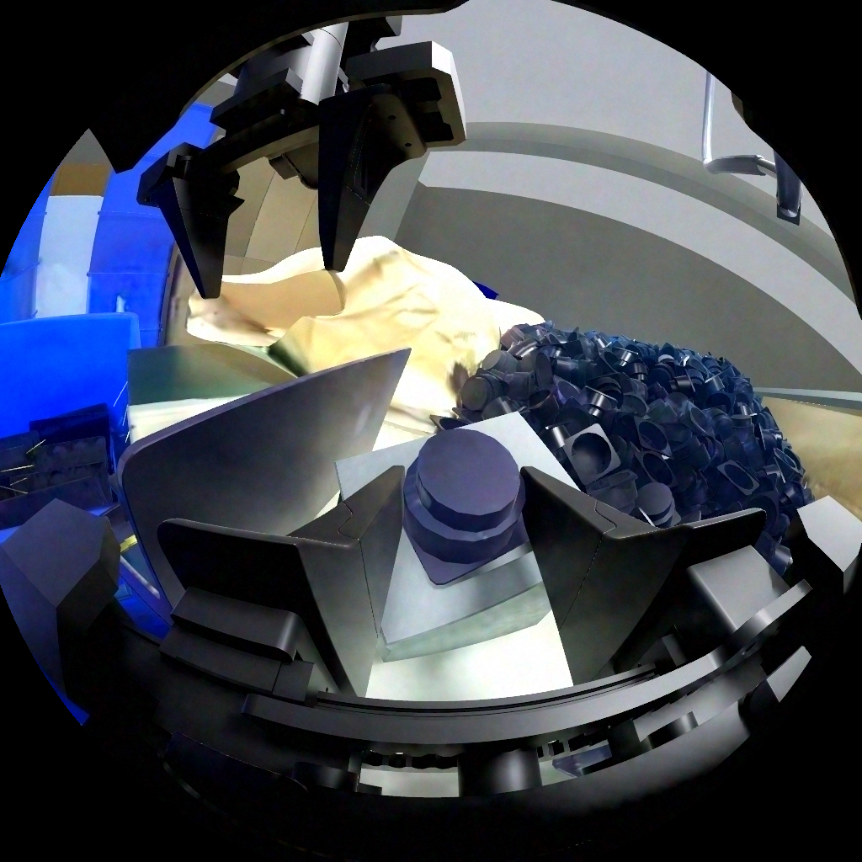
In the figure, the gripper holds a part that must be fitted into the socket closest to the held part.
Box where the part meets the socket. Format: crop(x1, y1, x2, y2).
crop(290, 380, 640, 730)
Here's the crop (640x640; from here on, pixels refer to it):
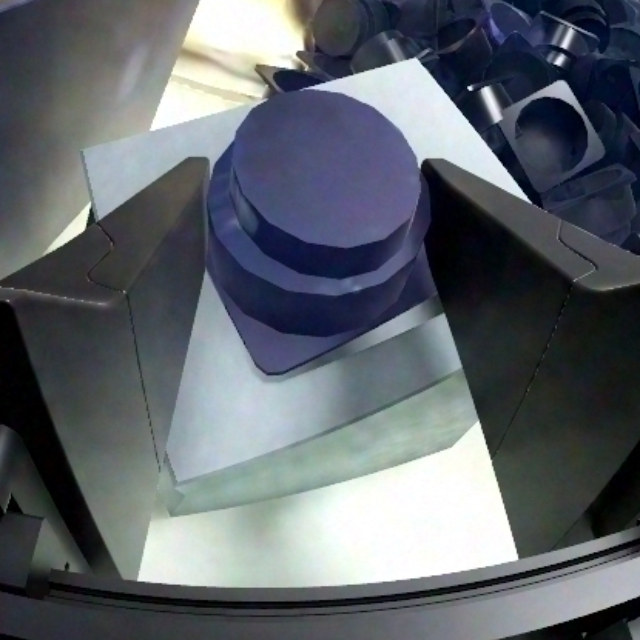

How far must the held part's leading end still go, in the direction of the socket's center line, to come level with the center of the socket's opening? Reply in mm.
0.9 mm

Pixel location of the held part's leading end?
(311, 247)

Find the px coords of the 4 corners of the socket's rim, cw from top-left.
(180, 189), (373, 130), (481, 294), (258, 390)

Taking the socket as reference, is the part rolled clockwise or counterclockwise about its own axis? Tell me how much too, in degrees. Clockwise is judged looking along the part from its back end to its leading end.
counterclockwise, 5.4 degrees

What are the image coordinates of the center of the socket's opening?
(325, 243)

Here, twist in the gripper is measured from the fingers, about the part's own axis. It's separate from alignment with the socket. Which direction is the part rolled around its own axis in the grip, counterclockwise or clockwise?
counterclockwise

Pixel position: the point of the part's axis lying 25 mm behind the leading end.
(324, 174)

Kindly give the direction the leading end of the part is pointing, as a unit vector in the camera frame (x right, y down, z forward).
[-0.01, 0.71, 0.70]

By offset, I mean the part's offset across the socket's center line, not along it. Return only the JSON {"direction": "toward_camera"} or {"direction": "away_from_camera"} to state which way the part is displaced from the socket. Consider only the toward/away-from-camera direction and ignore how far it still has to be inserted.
{"direction": "toward_camera"}

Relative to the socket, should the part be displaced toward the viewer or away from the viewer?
Away from the viewer

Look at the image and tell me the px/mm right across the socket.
4.8

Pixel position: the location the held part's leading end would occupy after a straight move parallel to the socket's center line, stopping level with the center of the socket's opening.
(311, 250)

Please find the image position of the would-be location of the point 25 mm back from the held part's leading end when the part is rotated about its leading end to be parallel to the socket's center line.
(322, 175)
